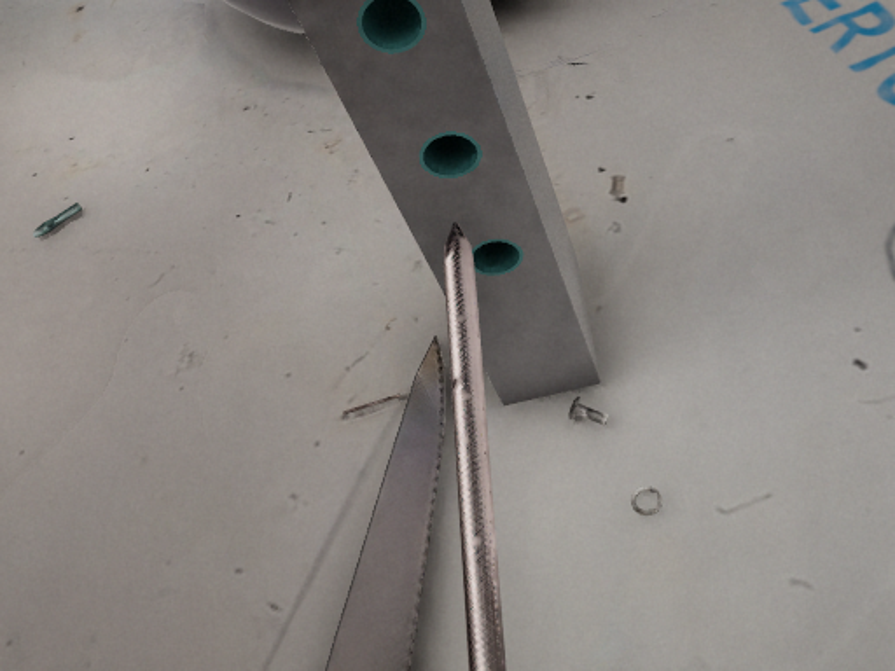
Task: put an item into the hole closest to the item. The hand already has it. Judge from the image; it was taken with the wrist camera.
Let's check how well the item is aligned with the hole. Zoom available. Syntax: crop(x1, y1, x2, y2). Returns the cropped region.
crop(300, 60, 580, 340)
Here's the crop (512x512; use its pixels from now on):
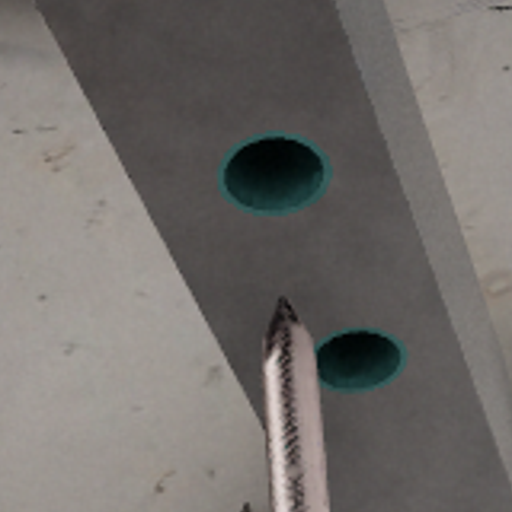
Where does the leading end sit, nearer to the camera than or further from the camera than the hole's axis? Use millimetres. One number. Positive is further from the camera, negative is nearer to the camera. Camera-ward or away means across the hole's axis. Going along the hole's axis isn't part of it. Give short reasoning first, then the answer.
Leading end at (283, 299), hole at (274, 175)
Gap along the axis ≈ 13.6 mm
Pushed straight in, it lands at (275, 194)
Its miss has a component of 18.4 px further from the camera
Scale that way ≈ 8.73 px/mm
Offset = 18.4 / 8.73 = 2.1 mm
Answer: 2.1
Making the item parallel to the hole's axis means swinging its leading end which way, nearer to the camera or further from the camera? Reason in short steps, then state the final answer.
If it were straight, the item would be seen about 44° from end-on
It's seen about 57° from end-on
Its back end leans 57 - 44 = 13° further from the camera, so its leading end points nearer to the camera
Answer: further
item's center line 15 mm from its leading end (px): (294, 457)
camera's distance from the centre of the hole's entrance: 14.8 cm
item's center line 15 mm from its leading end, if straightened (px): (293, 432)
